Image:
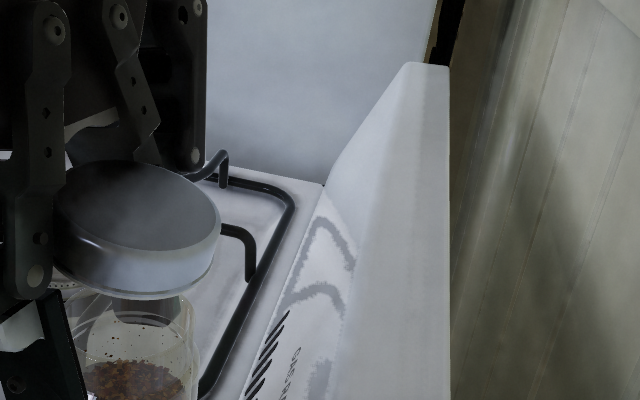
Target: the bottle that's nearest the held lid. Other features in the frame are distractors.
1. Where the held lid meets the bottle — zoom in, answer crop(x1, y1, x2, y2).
crop(0, 150, 250, 400)
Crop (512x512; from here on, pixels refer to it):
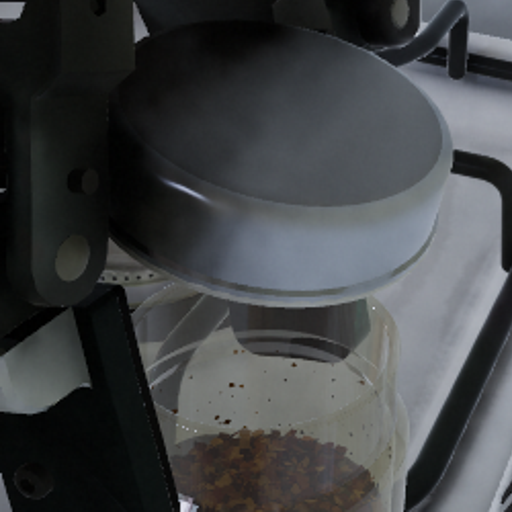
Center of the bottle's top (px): (261, 342)
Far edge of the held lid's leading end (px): (269, 97)
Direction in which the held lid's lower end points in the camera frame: [-0.33, 0.82, 0.47]
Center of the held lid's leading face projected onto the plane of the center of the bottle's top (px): (262, 342)
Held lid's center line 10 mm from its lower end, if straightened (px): (266, 126)
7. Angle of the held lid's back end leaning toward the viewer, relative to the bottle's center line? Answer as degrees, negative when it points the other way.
5.1
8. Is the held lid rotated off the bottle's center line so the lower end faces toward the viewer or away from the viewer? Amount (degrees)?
Away, 5.1°
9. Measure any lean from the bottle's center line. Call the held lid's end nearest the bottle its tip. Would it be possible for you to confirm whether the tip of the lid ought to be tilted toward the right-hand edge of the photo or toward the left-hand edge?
It ought to be tilted toward the right-hand edge.
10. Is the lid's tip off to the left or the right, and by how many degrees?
The left, 10.1°
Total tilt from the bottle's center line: 11.3°
